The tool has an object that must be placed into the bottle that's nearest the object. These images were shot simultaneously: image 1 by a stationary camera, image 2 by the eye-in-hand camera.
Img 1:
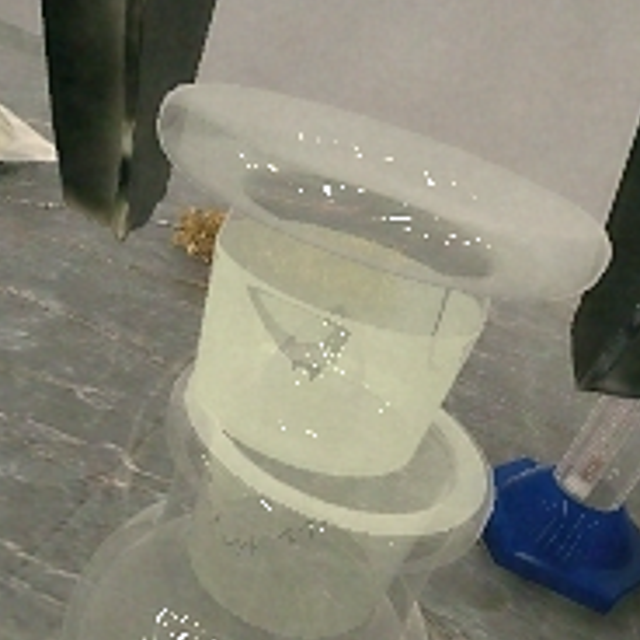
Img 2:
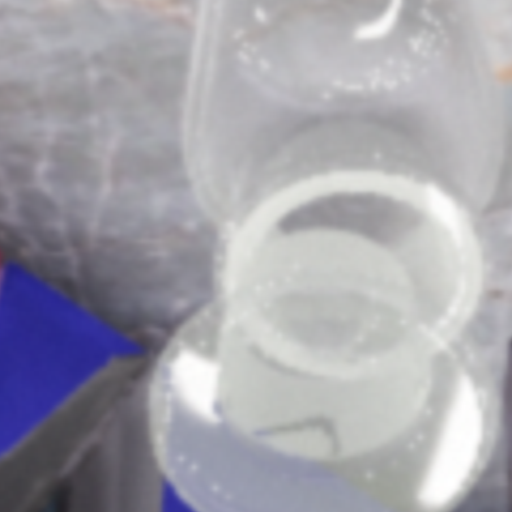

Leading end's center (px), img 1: (305, 409)
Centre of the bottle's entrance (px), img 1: (339, 427)
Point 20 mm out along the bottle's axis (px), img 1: (415, 240)
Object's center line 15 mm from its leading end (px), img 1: (356, 261)
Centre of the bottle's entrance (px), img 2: (354, 279)
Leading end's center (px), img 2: (322, 307)
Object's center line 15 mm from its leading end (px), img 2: (322, 382)
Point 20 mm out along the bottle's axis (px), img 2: (361, 389)
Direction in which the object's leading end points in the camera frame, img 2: [-0.03, -0.54, 0.84]
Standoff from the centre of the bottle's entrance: 2 mm
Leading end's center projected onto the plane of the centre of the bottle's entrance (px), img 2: (321, 296)
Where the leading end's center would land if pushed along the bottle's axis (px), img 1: (298, 427)
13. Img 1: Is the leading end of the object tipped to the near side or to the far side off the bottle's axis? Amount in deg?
4 deg to the near side
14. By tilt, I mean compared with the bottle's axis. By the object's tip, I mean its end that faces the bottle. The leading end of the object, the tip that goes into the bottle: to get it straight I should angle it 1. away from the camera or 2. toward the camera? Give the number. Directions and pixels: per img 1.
1
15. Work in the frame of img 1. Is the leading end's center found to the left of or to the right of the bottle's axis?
Left
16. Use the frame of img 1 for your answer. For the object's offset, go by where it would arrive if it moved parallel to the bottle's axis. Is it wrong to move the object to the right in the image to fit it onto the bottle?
No
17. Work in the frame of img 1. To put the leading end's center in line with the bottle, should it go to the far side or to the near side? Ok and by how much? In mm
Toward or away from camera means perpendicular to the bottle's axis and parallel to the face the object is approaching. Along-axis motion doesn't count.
3 mm to the far side
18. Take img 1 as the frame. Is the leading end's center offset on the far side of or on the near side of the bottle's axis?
Near side
